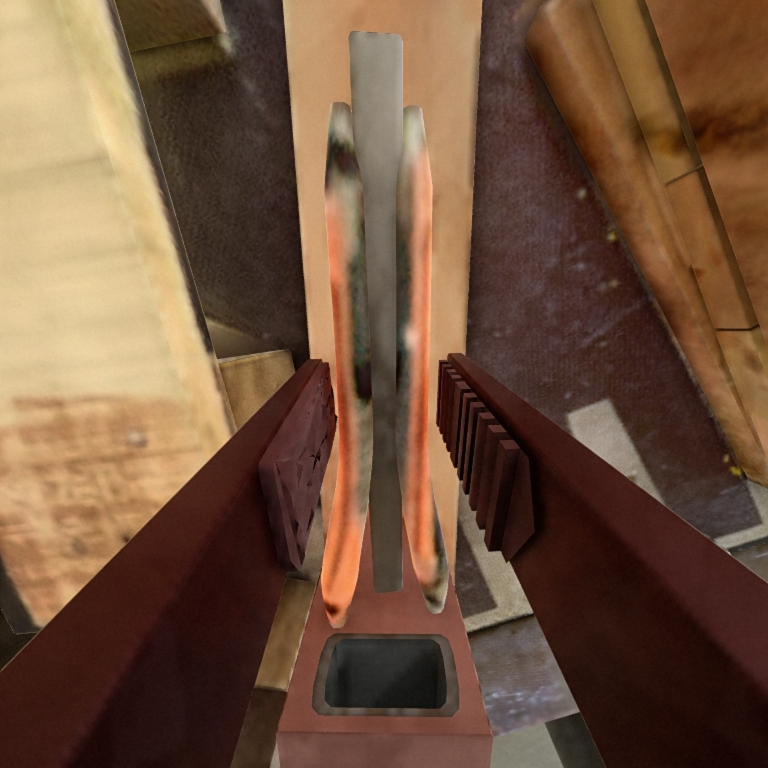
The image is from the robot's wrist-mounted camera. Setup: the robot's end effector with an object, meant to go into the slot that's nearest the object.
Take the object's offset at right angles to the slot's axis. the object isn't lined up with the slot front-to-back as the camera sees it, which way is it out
back, away from the camera
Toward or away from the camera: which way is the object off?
Away from the camera
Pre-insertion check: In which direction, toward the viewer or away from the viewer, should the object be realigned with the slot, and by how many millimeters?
Toward the viewer, 4.0 mm
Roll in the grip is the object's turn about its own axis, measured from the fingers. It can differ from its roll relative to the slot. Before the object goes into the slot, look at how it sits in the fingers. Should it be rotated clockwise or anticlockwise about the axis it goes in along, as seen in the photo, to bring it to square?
It should be rotated clockwise.
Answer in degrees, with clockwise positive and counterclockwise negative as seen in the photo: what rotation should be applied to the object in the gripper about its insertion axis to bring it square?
+5°
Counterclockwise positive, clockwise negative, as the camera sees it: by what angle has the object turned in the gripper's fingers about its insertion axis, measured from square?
5°
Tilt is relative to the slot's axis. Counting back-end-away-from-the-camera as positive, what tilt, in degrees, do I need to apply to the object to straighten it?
5 degrees
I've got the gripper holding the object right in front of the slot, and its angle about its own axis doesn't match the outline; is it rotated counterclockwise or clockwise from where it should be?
It's rotated 7° counterclockwise from where it should be.
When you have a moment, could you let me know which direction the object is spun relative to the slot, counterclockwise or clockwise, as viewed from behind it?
Counterclockwise
